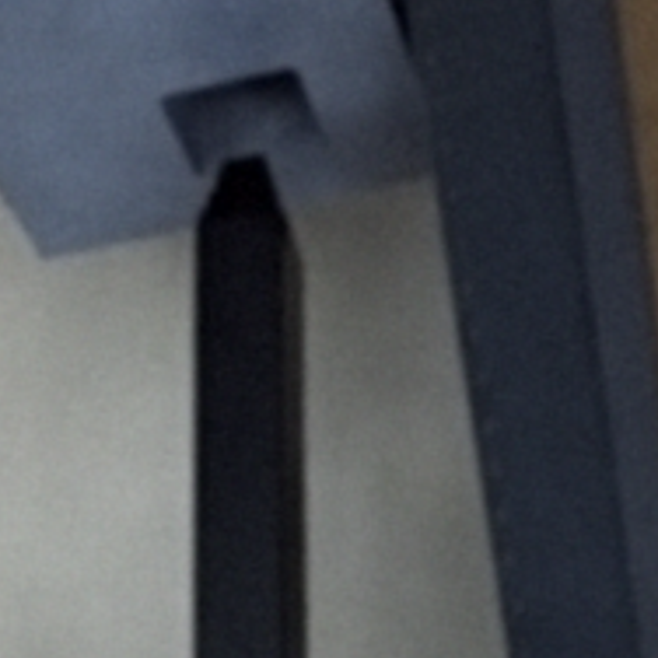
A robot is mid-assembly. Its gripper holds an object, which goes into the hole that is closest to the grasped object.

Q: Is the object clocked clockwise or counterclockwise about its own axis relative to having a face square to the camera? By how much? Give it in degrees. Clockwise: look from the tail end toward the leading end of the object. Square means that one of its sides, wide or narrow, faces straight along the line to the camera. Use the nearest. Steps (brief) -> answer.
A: Across its leading end, its midline runs from (221, 173) to (274, 162)
Square to the camera, that would run from (220, 168) to (275, 168)
So it's rolled about 16° counterclockwise
Answer: Counterclockwise, 16 degrees
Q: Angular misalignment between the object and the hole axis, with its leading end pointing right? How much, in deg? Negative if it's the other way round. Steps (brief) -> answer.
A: Leading end at (248, 168)
30 mm back along its center line: (250, 572)
If it were straight, that would be at (282, 594)
The difference has a component of 30.0 px left
At about 15.83 px/mm, that's 30.0 / 15.83 = 1.9 mm
Its tail end leans asin(1.9 / 30) = 4° that way, so its leading end points right
Answer: 4
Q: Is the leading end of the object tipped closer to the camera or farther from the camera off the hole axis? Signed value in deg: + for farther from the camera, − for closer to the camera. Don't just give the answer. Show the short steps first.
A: If it were straight, the object would be seen about 57° from end-on
It's seen about 51° from end-on
Its tail end leans 57 - 51 = 6° closer to the camera, so its leading end points farther from the camera
Answer: 6
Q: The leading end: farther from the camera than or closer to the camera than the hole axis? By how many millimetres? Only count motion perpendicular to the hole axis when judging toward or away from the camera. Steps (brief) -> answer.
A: Leading end at (248, 168), hole at (244, 123)
Gap along the axis ≈ 1.6 mm
Pushed straight in, it lands at (246, 145)
Its miss has a component of 22.3 px farther from the camera
Scale that way ≈ 9.22 px/mm
Offset = 22.3 / 9.22 = 2.4 mm
Answer: Farther, 2.4 mm
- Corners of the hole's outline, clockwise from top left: (155, 97), (295, 65), (329, 148), (195, 177)
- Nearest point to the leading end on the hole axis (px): (246, 146)
